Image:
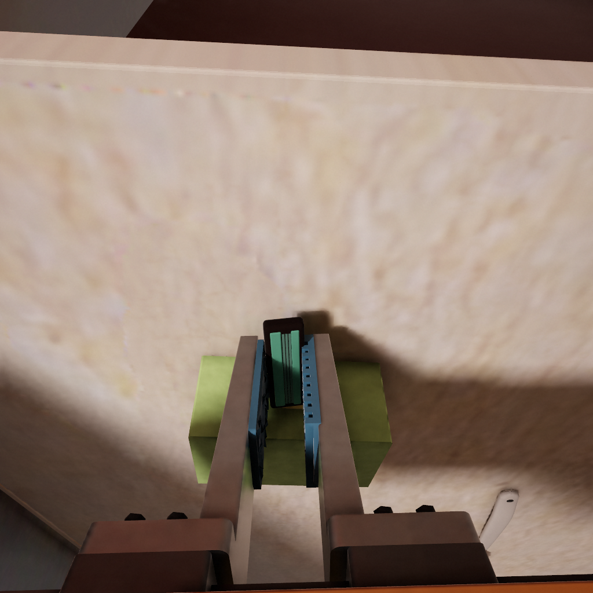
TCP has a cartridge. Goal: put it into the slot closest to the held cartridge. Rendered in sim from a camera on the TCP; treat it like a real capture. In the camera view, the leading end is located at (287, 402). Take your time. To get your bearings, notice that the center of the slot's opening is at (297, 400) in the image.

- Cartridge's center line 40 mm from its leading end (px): (283, 321)
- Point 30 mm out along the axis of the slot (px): (304, 354)
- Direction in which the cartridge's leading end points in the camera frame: [0.02, 0.77, 0.64]
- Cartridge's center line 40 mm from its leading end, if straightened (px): (296, 335)
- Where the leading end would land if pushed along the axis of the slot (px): (286, 407)
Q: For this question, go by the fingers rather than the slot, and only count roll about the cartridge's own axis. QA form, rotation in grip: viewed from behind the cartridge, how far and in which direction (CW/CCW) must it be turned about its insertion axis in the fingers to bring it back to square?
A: 6.0° CW
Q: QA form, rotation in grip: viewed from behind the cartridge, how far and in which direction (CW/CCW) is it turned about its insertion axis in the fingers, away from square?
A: 6.0° CCW
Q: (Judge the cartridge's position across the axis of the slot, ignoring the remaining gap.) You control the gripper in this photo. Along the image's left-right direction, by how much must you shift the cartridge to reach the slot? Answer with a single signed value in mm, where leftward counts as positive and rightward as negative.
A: -3.4 mm
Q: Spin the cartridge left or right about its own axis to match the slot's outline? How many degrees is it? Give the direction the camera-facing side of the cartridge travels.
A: Left, 6.5 degrees
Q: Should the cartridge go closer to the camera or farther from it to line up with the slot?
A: Farther
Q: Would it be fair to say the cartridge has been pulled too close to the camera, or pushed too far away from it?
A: pulled
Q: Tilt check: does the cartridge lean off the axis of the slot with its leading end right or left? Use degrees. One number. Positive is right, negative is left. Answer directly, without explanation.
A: 6.8
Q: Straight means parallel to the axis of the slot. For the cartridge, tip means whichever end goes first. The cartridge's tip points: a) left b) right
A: b
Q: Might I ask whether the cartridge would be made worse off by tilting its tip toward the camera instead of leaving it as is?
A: Yes
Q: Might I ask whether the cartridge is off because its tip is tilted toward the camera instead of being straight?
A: Yes
